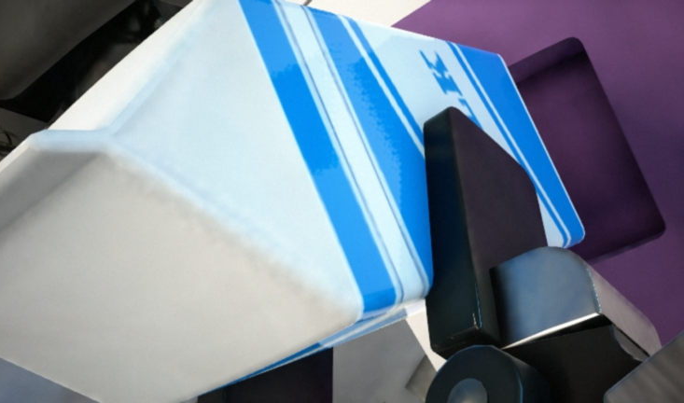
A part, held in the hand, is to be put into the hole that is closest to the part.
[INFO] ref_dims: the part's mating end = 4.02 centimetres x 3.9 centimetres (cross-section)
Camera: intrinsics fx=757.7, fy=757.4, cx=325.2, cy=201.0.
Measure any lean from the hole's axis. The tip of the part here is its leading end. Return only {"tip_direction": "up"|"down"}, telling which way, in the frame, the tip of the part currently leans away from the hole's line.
{"tip_direction": "down"}
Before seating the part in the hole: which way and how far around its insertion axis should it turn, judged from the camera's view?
clockwise 2°
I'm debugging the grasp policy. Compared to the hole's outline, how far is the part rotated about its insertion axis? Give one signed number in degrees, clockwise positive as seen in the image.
-2°
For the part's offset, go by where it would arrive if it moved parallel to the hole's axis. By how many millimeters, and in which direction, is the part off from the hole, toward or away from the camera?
6 mm away from the camera
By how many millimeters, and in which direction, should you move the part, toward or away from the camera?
6 mm toward the camera
